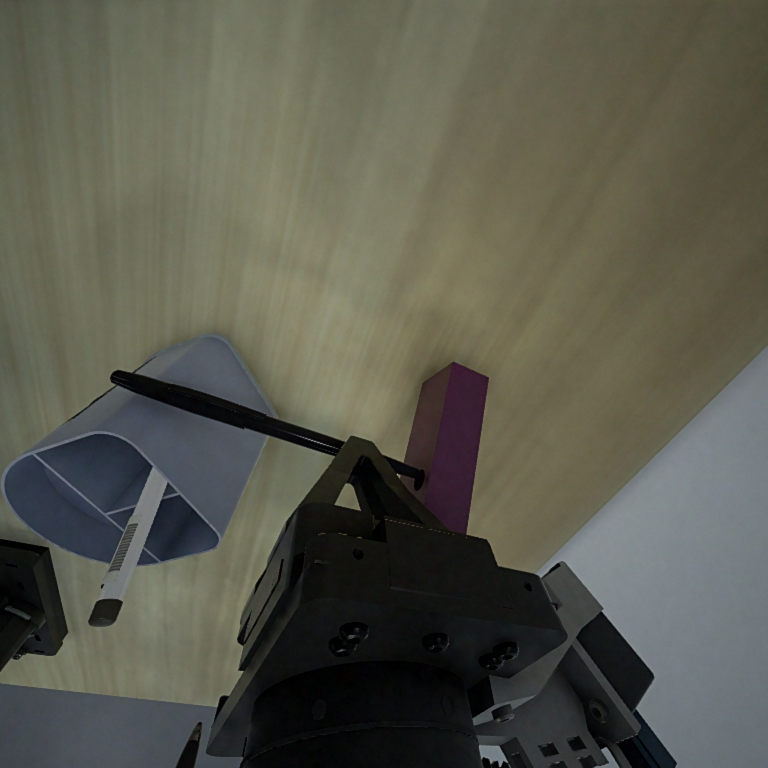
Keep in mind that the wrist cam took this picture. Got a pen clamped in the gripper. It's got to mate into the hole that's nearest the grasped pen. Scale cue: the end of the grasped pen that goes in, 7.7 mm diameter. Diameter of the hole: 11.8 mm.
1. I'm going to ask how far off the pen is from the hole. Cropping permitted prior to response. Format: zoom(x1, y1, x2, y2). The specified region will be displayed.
zoom(380, 420, 480, 520)
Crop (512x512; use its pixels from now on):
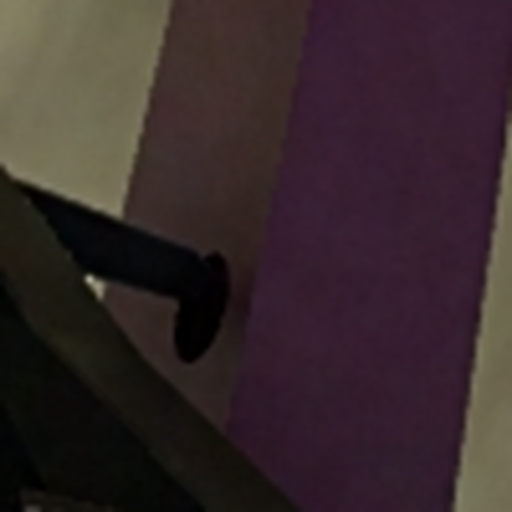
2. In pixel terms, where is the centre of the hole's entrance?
(201, 307)
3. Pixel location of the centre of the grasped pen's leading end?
(202, 279)
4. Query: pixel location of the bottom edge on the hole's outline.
(184, 363)
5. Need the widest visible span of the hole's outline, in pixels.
115 px
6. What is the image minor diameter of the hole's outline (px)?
47 px
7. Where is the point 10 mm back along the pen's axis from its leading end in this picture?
(117, 251)
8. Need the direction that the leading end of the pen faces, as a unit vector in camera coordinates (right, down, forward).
[0.91, 0.35, 0.23]
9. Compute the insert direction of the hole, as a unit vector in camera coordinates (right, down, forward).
[0.90, 0.37, 0.23]
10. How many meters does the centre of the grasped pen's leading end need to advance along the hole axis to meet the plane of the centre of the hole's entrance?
0.0015 m
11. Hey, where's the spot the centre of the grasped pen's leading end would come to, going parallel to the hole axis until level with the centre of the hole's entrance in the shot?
(214, 283)
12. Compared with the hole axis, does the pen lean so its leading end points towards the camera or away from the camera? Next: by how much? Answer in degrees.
0 degrees
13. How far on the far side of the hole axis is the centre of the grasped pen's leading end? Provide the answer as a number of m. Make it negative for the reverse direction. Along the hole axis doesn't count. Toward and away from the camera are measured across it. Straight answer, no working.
-0.0015
